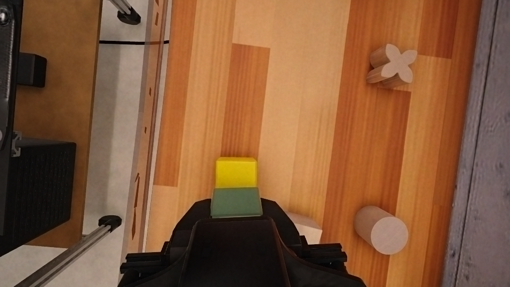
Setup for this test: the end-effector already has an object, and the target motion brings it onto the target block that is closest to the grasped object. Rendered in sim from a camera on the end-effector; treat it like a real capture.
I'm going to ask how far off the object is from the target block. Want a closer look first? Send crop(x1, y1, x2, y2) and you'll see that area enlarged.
crop(190, 130, 330, 270)
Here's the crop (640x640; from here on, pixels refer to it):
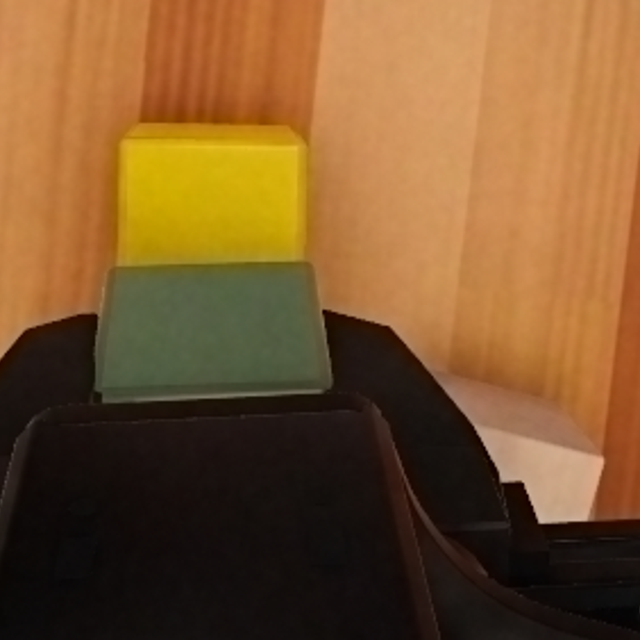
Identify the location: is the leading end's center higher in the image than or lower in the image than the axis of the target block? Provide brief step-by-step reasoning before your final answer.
Leading end at (212, 347), target block at (211, 231)
Gap along the axis ≈ 18.1 mm
Pushed straight on, it lands at (213, 315)
Its miss has a component of 83.4 px down in the image
Scale that way ≈ 6.56 px/mm
Offset = 83.4 / 6.56 = 12.7 mm
So: lower
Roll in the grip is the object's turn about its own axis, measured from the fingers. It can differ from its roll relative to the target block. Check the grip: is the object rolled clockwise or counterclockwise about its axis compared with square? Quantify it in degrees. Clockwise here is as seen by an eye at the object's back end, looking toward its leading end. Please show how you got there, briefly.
Across its leading end, its midline runs from (110, 350) to (314, 343)
Square in the fingers, that would run from (110, 351) to (314, 343)
So it's rolled about 0°
So: 0°
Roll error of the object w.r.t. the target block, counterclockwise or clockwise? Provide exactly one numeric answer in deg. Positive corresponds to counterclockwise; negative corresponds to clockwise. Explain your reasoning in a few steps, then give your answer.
Across its leading end, its midline runs from (110, 350) to (314, 343)
Matched to the target block, that would run from (110, 347) to (313, 347)
So it's rolled about 2° counterclockwise
So: 2
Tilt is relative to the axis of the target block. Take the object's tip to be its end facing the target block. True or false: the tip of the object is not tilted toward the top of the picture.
False
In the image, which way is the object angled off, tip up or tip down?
Tip up
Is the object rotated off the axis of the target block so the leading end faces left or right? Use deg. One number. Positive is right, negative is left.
-1
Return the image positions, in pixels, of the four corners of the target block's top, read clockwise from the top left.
(117, 136), (308, 140), (304, 325), (114, 324)
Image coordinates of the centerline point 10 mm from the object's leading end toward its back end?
(213, 392)
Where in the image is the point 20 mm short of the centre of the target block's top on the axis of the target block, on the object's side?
(210, 258)
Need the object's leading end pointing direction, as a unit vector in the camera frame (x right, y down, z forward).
[-0.07, -0.38, 0.92]
